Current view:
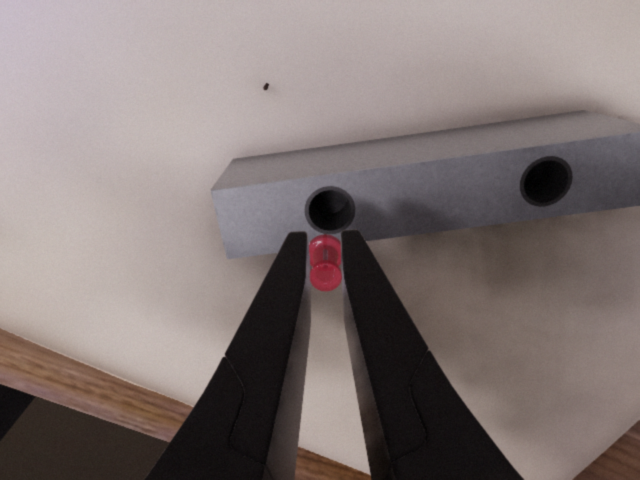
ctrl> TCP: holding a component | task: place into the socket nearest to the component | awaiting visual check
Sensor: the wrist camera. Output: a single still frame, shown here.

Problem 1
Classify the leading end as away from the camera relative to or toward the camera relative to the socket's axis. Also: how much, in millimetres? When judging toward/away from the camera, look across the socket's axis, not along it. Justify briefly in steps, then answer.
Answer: Leading end at (324, 232), socket at (330, 210)
Gap along the axis ≈ 14.7 mm
Pushed straight in, it lands at (323, 213)
Its miss has a component of 2.3 px away from the camera
Scale that way ≈ 3.29 px/mm
Offset = 2.3 / 3.29 = 0.7 mm
So: Away, 0.7 mm

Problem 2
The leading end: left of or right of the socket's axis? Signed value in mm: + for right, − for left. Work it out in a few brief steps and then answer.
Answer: Leading end at (324, 232), socket at (330, 210)
Gap along the axis ≈ 14.7 mm
Pushed straight in, it lands at (323, 213)
Its miss has a component of 6.2 px left
Scale that way ≈ 3.49 px/mm
Offset = 6.2 / 3.49 = 1.8 mm
So: -1.8

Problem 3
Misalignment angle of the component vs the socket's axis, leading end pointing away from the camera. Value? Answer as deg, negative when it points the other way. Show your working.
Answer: Leading end at (324, 232)
20 mm back along its center line: (325, 268)
If it were straight, that would be at (326, 266)
The difference has a component of 1.2 px away from the camera
At about 4.11 px/mm, that's 1.2 / 4.11 = 0.3 mm
Its rear end leans asin(0.3 / 20) = 1° that way, so its leading end points toward the camera
So: -1

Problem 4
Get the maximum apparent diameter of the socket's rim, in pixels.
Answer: 43 px

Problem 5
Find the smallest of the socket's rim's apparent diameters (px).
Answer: 40 px

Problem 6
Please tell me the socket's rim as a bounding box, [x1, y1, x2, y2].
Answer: [308, 190, 351, 230]

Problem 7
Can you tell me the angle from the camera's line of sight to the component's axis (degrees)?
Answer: 23°

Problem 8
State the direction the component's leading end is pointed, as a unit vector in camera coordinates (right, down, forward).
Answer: [0.00, -0.40, 0.92]
